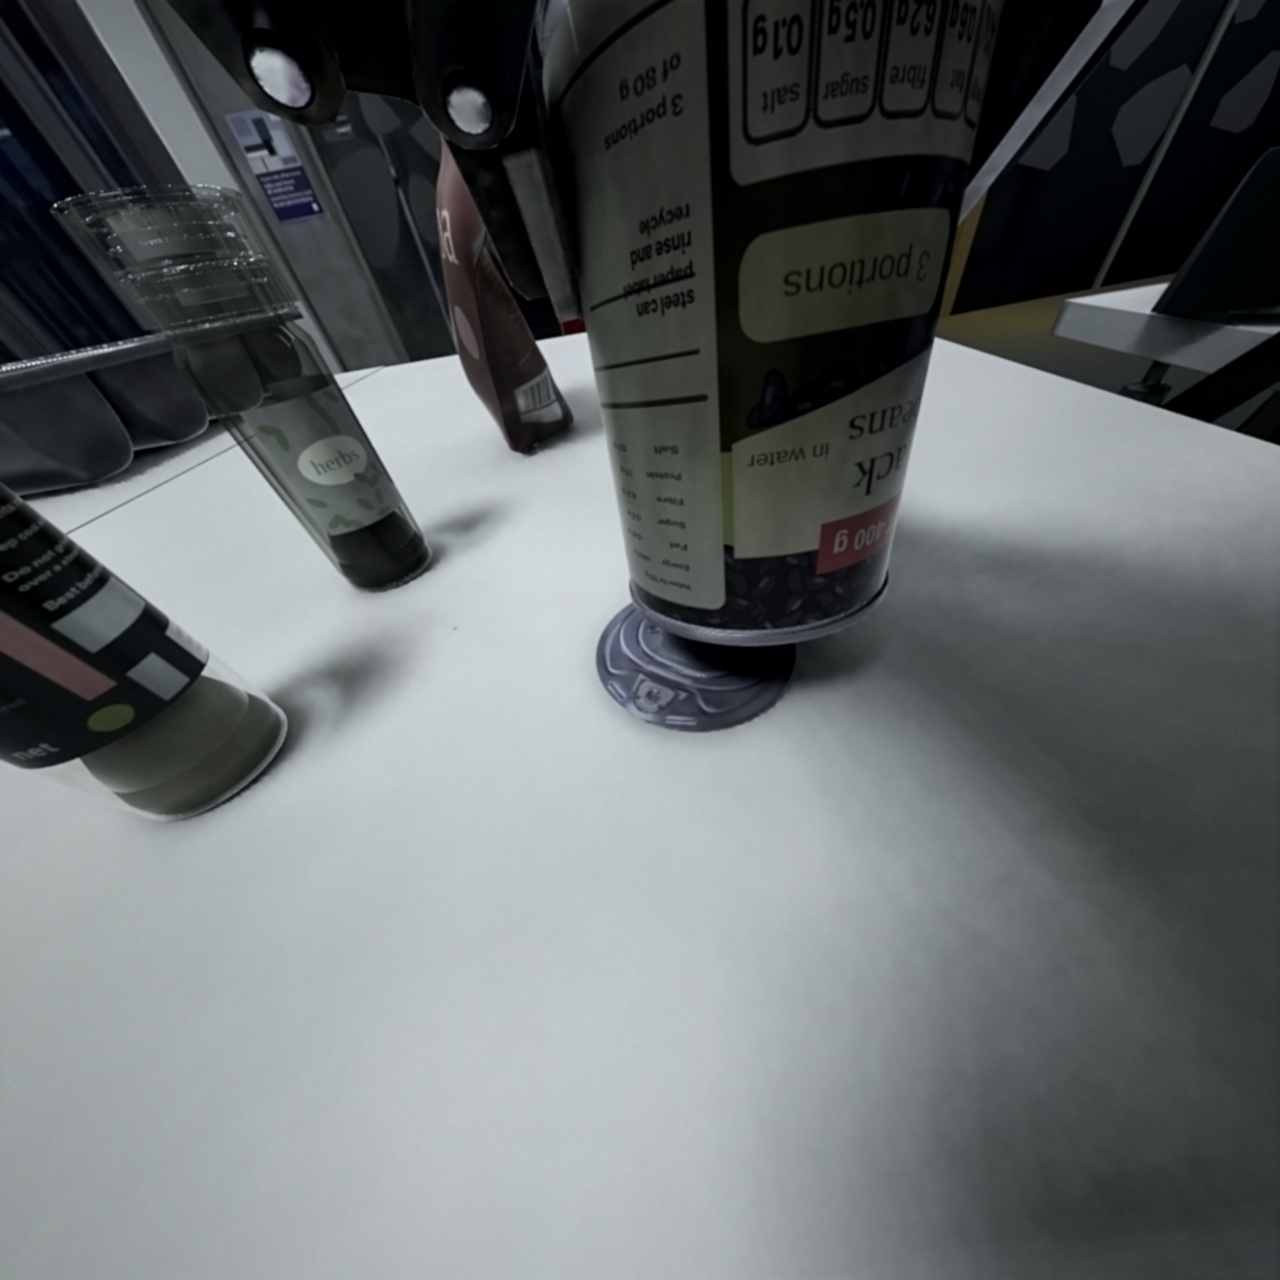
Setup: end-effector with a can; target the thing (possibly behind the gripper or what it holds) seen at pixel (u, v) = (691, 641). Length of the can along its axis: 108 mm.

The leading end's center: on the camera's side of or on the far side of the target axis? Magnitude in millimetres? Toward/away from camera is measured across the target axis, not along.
Far side, 7.7 mm
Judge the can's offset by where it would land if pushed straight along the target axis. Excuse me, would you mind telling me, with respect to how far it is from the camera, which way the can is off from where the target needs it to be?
Too far from the camera
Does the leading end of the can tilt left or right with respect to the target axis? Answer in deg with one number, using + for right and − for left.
2
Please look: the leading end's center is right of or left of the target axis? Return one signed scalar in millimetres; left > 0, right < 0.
-18.2
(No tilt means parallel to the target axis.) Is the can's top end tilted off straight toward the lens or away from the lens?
Away from the lens, 10 degrees.
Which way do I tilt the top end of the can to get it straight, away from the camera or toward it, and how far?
Toward the camera, 10 degrees
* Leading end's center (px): x=748, y=576
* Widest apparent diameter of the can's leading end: 256 px
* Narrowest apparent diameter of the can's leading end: 115 px
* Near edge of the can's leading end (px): x=756, y=647
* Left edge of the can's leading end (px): x=632, y=583
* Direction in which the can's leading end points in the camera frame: [0.15, 0.82, 0.56]
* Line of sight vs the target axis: 45°
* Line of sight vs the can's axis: 63°
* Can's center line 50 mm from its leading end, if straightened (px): x=759, y=396
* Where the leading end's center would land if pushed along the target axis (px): x=745, y=626
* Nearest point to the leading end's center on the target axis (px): x=688, y=593
